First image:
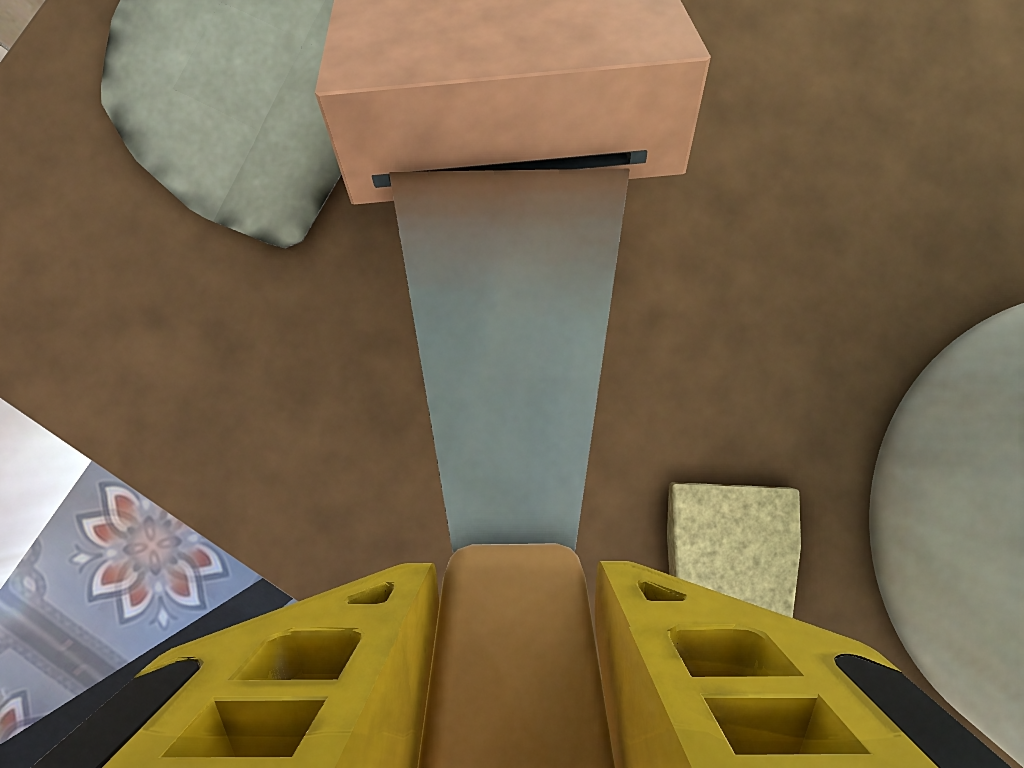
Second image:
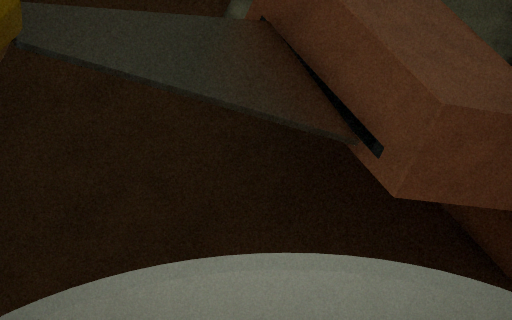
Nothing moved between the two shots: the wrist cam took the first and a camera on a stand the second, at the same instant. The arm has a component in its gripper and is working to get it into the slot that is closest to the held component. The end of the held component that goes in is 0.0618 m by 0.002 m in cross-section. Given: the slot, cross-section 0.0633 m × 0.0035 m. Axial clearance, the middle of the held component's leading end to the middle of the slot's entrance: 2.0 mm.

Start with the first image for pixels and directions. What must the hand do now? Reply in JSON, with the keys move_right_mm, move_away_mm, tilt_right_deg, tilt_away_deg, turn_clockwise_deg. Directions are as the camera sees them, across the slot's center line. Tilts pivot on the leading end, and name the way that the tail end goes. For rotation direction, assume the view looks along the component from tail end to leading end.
{"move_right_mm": 0.3, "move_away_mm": 0.5, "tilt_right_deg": 4, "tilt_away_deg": 0, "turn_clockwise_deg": -2}
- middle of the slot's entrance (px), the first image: (510, 169)
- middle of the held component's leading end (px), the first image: (509, 172)
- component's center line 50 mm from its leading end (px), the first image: (511, 320)
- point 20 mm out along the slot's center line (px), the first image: (516, 219)
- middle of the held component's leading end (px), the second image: (312, 81)
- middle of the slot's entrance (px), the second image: (317, 84)
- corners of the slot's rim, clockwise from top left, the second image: (268, 22), (376, 139), (371, 150), (263, 32)
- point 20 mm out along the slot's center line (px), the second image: (264, 75)
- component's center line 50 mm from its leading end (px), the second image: (167, 54)
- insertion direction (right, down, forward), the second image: [0.78, 0.10, 0.62]
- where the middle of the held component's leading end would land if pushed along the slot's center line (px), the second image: (317, 82)
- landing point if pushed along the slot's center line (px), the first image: (508, 167)

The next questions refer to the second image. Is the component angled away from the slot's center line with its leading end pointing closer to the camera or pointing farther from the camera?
closer

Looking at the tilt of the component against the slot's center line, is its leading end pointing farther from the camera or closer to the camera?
closer
